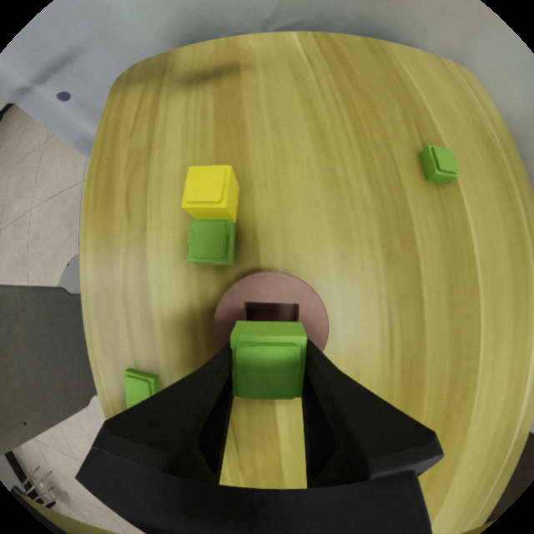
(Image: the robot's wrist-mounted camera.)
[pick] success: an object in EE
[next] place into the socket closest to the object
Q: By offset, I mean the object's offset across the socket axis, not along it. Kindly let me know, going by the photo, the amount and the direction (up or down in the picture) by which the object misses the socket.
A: Down, 5.7 mm
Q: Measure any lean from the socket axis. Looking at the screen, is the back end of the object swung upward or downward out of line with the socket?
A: downward
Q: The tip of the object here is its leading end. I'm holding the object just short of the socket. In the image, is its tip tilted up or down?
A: Up
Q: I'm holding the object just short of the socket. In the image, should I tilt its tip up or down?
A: Down
